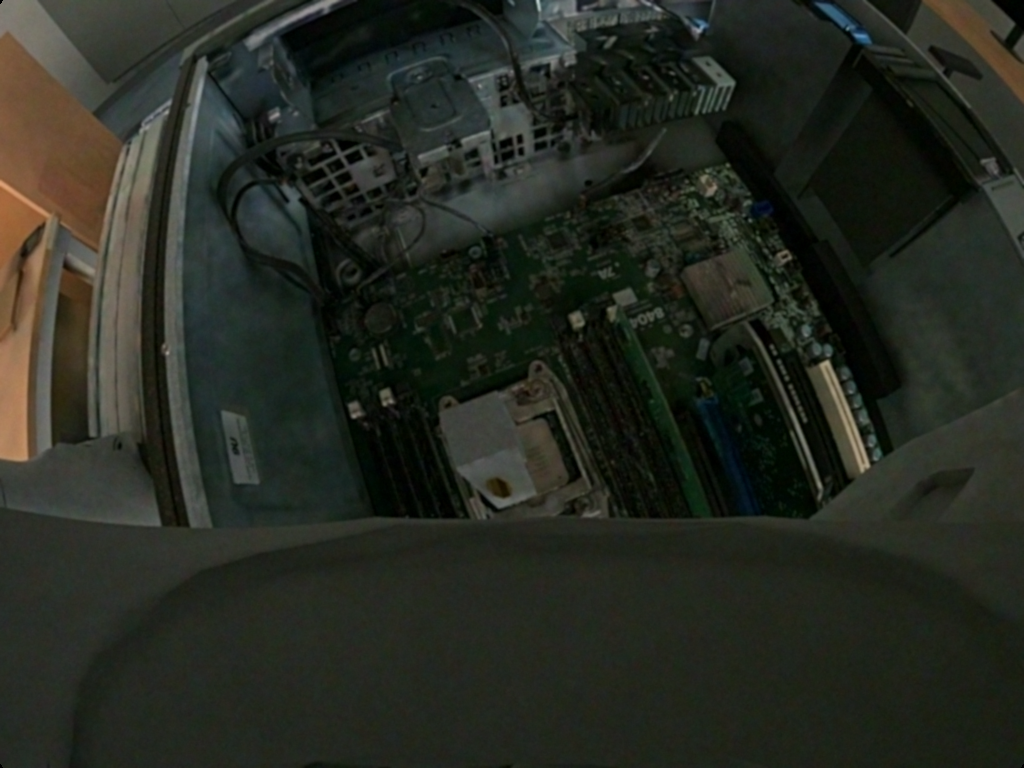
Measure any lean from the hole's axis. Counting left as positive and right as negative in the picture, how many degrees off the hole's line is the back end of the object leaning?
-5.6°
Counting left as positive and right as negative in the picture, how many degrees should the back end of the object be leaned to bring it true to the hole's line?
5.6°
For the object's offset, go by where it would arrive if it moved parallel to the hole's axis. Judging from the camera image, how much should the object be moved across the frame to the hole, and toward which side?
8.2 mm toward the right
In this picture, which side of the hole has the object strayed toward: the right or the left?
It has strayed toward the left.
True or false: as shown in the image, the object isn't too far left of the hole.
False
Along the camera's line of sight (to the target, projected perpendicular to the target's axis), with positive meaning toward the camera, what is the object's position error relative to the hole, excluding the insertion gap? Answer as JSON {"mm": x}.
{"mm": 13.5}
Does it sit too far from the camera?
No.
